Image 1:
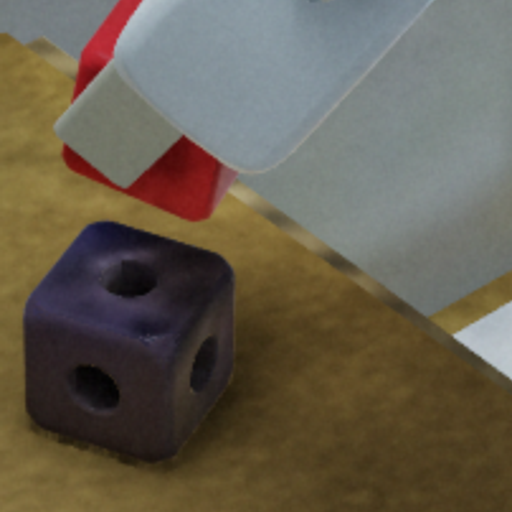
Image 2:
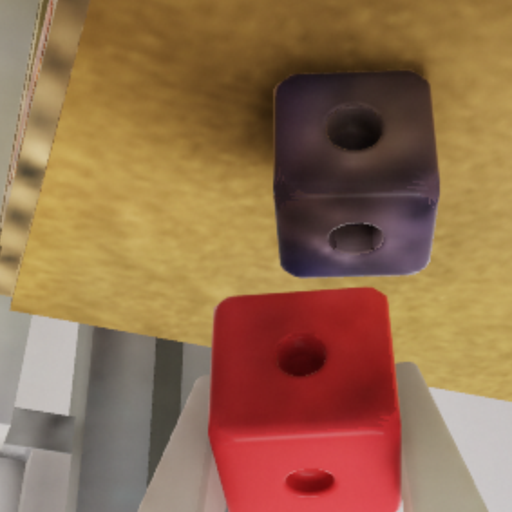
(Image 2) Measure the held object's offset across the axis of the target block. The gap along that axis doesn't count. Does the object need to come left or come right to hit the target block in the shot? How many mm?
Right, 11.3 mm
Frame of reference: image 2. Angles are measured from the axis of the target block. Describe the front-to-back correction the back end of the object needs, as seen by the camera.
Leaning away from the camera
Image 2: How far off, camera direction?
2.0 mm too close to the camera.
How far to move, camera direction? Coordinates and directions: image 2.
2.0 mm away from the camera.
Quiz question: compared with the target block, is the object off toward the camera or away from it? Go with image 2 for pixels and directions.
Toward it
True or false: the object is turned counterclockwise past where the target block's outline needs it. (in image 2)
True
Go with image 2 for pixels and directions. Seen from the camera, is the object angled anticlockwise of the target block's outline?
Yes
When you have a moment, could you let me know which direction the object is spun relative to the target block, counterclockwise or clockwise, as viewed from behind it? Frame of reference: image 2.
Counterclockwise
